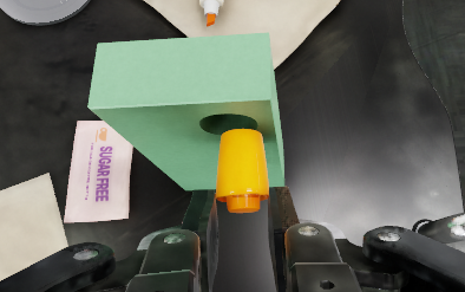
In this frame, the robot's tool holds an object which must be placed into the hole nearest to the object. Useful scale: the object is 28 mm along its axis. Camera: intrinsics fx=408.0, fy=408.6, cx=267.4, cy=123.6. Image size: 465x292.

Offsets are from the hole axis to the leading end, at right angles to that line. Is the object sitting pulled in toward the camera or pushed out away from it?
Pushed out away from the camera, 4 mm.

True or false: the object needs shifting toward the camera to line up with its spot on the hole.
True

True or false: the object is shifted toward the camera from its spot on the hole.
False

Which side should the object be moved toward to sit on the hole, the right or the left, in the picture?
left

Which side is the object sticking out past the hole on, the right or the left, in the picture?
right

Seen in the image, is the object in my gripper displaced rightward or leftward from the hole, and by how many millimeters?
Rightward, 5 mm
